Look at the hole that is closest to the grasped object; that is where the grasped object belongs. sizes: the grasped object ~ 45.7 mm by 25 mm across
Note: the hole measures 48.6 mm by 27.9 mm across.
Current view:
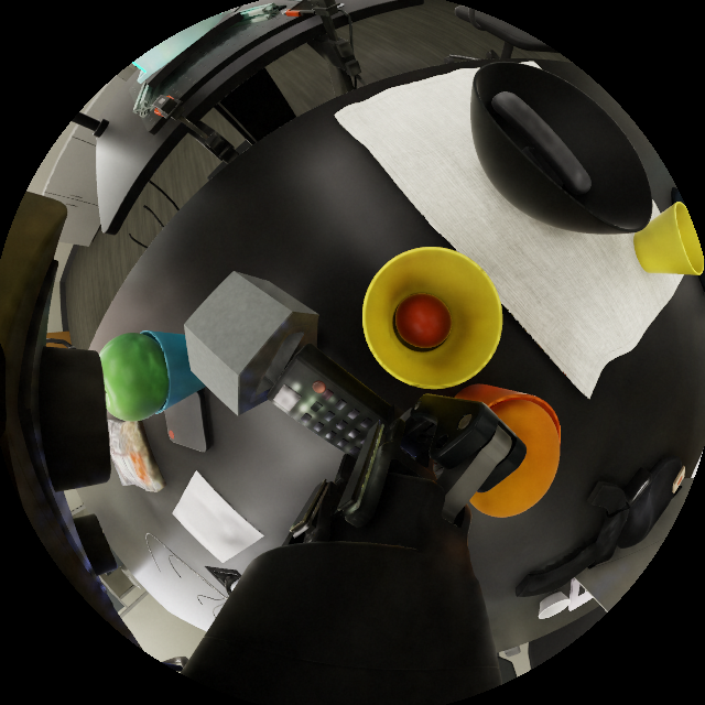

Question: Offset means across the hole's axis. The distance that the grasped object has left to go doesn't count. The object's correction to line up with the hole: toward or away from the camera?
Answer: Toward
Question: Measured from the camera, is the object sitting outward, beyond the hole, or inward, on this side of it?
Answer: Outward
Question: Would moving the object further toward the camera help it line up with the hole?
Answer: Yes
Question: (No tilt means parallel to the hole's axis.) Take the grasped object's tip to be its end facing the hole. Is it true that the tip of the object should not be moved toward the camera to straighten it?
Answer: Yes
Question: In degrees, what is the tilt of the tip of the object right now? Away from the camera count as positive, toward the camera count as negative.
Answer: -13.8°
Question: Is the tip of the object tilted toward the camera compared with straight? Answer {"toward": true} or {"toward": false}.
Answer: {"toward": true}
